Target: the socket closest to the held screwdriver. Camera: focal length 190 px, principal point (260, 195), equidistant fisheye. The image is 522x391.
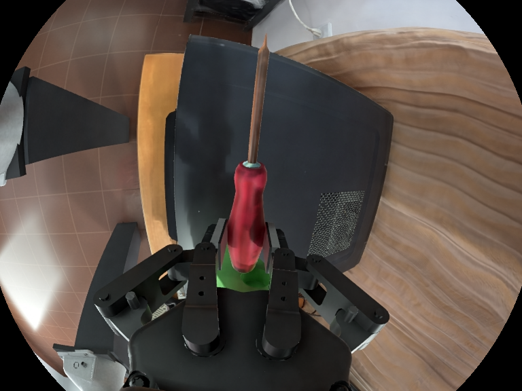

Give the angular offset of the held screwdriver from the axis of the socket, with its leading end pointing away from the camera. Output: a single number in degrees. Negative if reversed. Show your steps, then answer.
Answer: If it were straight, the held screwdriver would be seen about 53° from end-on
It's seen about 39° from end-on
Its tail end leans 53 - 39 = 14° towards the camera, so its leading end points away from the camera
Answer: 14

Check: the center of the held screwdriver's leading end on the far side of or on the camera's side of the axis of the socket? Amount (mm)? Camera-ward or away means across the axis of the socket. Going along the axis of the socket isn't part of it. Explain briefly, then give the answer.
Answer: Leading end at (243, 267), socket at (256, 277)
Gap along the axis ≈ 4.8 mm
Pushed straight in, it lands at (242, 271)
Its miss has a component of 4.6 px away from the camera
Scale that way ≈ 0.66 px/mm
Offset = 4.6 / 0.66 = 7.0 mm
Answer: 7.0 mm to the far side

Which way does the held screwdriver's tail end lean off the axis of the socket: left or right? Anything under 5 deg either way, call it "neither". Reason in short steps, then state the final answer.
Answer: Leading end at (243, 267)
50 mm back along its center line: (246, 225)
If it were straight, that would be at (248, 218)
The difference has a component of 0.7 px left
At about 1.27 px/mm, that's 0.7 / 1.27 = 0.6 mm
Its tail end leans asin(0.6 / 50) = 1° that way, so its leading end points right
Answer: neither

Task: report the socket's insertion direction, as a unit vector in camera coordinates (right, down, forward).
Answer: [-0.13, 0.96, 0.26]

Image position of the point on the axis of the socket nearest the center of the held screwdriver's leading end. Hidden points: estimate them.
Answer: (256, 273)
